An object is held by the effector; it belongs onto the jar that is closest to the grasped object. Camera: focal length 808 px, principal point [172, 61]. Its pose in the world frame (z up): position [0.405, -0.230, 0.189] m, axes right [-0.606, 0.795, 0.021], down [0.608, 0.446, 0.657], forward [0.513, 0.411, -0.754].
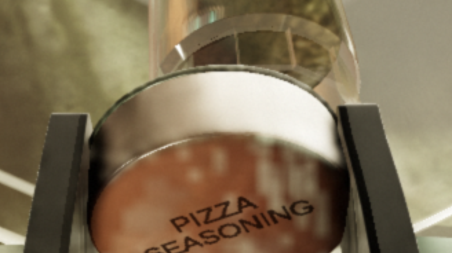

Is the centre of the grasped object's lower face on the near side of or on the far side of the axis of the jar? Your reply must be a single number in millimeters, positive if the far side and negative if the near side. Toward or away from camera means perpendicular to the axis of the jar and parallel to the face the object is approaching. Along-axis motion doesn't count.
-5
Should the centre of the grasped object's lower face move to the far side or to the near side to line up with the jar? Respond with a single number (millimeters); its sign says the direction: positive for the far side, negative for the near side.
+5
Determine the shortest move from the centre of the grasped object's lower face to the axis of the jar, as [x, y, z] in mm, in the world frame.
[-2.9, 9.5, 0.0]
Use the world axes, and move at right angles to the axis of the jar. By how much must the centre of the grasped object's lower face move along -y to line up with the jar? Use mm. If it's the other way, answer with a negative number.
-10
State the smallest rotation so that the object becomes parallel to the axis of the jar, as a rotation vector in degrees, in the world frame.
[1, 0, 0]
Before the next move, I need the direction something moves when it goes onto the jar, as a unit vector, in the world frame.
[0.00, 0.00, -1.00]
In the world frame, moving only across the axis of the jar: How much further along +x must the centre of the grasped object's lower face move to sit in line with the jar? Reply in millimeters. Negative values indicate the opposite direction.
-3
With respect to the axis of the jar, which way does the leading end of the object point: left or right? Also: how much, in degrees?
Left, 1 deg
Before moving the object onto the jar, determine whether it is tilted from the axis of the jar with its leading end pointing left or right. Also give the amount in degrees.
Left, 1 deg
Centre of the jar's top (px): [262, 141]
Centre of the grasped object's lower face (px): [214, 156]
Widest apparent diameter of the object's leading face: 258 px
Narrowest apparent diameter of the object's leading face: 170 px
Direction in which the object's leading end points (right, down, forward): [-0.04, -0.67, 0.74]
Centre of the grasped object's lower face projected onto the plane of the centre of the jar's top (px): [212, 128]
